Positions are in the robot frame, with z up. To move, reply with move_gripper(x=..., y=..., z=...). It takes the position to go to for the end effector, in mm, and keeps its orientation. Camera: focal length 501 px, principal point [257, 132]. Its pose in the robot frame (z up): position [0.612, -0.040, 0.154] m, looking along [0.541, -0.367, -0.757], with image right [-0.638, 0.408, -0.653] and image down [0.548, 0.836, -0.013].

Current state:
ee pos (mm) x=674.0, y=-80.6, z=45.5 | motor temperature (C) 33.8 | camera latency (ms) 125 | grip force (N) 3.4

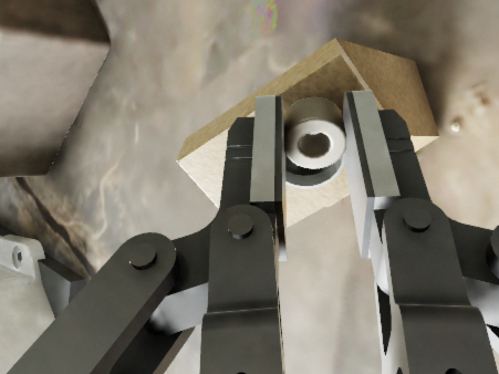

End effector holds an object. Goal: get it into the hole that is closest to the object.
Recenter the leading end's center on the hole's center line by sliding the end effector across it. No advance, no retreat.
move_gripper(x=683.6, y=-74.1, z=42.3)

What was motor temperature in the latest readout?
33.8 C
